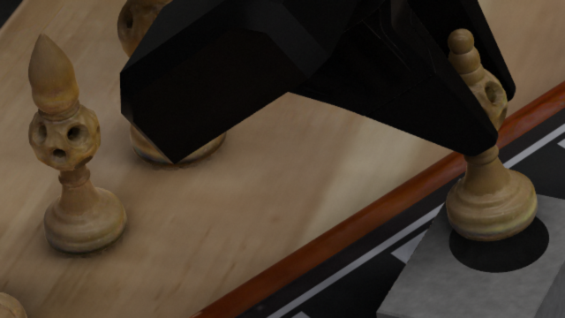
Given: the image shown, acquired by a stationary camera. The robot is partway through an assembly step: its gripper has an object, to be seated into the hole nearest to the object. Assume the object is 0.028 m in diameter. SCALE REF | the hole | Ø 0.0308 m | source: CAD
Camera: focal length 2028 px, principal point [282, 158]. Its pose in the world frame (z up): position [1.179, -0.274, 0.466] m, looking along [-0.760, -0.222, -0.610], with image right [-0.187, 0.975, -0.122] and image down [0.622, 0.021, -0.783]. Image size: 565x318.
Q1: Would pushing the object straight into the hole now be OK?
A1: Not yet. Tilt the object's tail end 6° to the right and 5° toward the viewer, pivoting on its leading end. Move the object 0.80 cm toward the viewer. Then slide it straight in.
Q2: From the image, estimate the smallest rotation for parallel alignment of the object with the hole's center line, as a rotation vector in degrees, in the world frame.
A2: [-6, 4, 0]
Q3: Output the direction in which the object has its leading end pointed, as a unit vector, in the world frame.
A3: [0.07, 0.11, -0.99]
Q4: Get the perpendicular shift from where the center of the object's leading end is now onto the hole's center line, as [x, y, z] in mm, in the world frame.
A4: [7.7, 2.1, 0.0]
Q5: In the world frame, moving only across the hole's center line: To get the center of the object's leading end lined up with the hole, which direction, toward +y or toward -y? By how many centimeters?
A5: +y, 0.21 cm
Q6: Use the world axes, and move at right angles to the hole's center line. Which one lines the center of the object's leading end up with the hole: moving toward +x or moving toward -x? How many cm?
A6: +x, 0.77 cm
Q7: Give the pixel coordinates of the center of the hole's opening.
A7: [498, 239]
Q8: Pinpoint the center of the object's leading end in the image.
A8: [494, 216]
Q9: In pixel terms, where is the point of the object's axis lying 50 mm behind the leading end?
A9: [467, 80]
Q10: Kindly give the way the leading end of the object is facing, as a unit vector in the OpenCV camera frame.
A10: [0.22, 0.82, 0.52]
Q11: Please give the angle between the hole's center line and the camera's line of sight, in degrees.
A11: 49°
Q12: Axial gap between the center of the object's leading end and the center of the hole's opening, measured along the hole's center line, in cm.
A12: 0.26 cm
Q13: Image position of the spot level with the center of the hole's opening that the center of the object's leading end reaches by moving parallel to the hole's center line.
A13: [494, 223]
